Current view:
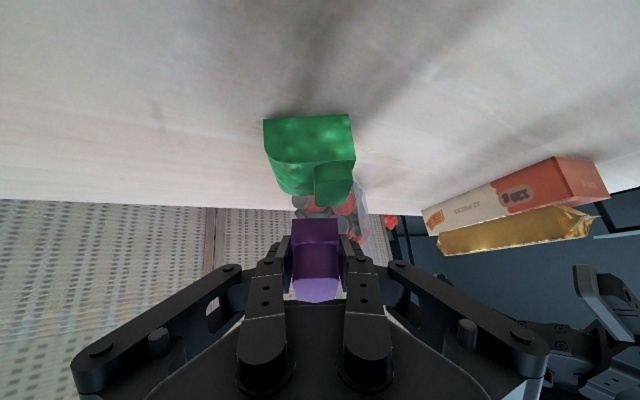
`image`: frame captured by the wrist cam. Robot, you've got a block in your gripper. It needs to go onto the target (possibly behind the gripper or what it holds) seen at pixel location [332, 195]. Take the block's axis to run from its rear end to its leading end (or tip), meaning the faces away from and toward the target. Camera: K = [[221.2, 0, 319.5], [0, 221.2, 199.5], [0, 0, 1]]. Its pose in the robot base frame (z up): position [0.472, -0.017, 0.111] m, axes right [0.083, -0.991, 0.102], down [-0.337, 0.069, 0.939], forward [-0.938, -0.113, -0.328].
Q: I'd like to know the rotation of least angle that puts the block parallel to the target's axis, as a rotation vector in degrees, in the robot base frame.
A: [5, -18, 0]
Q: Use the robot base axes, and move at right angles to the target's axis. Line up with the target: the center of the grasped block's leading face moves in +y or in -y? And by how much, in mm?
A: -y, 16 mm
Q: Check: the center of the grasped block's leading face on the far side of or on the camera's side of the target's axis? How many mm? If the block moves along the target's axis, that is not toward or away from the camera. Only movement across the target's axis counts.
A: Can't tell exactly from this view: probably between 5 mm to the far side and 15 mm to the far side. A closer look or another angle would help.
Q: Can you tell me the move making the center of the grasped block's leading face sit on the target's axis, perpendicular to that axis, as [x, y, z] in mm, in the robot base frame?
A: [10.7, -16.0, 0.0]
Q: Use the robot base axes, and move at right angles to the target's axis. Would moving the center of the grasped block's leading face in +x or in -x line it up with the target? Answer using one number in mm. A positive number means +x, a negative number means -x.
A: 11
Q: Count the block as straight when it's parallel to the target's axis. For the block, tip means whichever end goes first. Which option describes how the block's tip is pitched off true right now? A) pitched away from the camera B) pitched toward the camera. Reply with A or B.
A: A
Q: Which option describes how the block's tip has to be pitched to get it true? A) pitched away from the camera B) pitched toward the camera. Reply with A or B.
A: B
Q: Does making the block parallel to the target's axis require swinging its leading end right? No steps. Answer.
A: No
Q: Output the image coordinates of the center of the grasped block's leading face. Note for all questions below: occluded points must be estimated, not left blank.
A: [315, 240]
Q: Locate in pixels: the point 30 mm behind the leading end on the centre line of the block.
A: [315, 279]
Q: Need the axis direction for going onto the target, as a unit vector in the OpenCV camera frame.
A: [-0.10, -0.94, 0.33]
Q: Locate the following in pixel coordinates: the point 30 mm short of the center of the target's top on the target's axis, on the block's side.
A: [337, 233]
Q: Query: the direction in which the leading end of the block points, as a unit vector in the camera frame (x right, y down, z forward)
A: [-0.03, -0.79, 0.61]
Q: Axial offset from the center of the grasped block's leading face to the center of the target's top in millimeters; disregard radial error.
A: 32 mm
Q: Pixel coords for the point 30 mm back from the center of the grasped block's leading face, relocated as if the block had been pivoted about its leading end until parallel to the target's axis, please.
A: [318, 281]
